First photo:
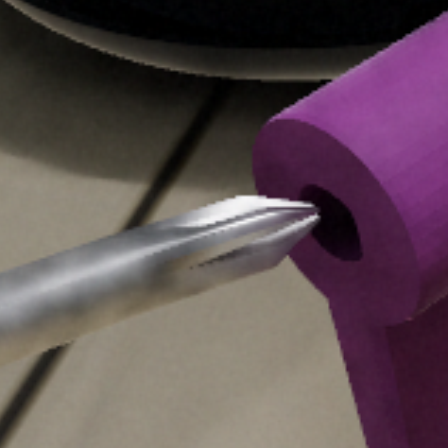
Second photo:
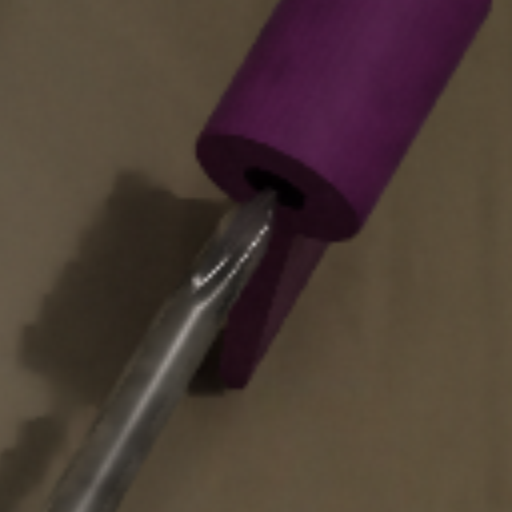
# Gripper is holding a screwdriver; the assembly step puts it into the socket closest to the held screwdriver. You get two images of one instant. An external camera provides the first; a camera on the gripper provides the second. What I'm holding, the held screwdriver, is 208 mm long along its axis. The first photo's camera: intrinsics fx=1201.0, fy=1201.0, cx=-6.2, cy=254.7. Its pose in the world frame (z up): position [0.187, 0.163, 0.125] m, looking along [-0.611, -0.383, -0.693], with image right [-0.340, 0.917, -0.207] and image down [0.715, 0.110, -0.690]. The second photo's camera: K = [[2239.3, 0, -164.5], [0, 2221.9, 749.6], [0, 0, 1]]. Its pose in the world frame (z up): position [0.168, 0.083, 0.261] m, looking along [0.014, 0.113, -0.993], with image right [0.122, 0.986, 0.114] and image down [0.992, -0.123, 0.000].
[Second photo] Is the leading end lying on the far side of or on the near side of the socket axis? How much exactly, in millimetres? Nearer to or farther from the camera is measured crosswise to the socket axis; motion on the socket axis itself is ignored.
Near side, 1.6 mm
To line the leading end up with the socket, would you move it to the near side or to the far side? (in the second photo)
Far side
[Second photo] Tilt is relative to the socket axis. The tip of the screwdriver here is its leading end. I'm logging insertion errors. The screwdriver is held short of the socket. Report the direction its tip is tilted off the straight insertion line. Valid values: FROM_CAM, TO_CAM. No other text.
FROM_CAM
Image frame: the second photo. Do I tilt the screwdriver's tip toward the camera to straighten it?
Yes.
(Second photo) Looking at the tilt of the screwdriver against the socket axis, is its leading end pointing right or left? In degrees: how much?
0°
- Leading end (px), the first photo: (313, 212)
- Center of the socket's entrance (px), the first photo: (330, 223)
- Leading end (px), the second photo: (271, 192)
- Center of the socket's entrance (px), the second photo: (276, 188)
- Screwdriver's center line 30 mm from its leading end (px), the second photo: (122, 444)
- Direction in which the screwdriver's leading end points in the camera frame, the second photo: [0.49, -0.81, 0.31]
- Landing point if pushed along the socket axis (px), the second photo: (277, 181)
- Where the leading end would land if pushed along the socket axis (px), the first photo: (326, 204)
